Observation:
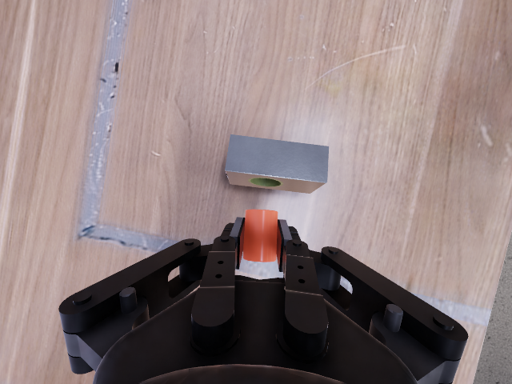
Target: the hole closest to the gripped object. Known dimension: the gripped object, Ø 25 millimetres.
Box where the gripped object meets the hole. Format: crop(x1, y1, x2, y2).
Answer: crop(190, 110, 350, 270)
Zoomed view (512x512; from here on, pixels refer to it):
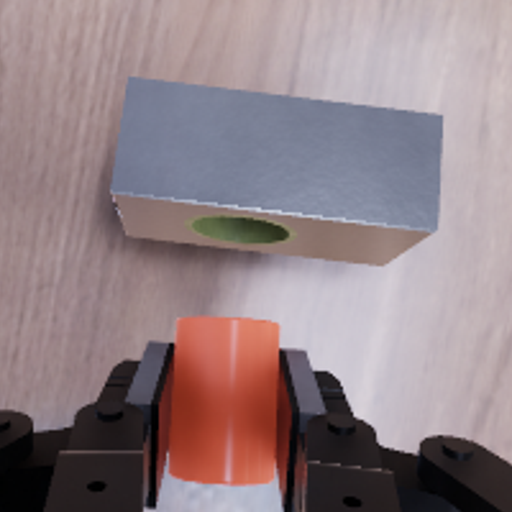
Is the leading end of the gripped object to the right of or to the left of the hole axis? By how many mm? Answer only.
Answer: Left, 1 mm
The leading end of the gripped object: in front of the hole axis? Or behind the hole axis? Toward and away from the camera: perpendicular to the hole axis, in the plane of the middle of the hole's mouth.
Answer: In front
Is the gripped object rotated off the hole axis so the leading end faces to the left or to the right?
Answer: Left
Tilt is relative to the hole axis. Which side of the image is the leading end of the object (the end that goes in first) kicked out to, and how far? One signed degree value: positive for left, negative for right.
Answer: 4°
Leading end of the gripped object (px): (228, 322)
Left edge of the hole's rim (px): (191, 225)
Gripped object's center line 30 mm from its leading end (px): (222, 451)
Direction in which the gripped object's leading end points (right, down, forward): [0.05, -0.98, 0.18]
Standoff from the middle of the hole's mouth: 26 mm
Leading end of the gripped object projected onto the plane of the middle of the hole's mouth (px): (239, 216)
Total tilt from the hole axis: 4 degrees
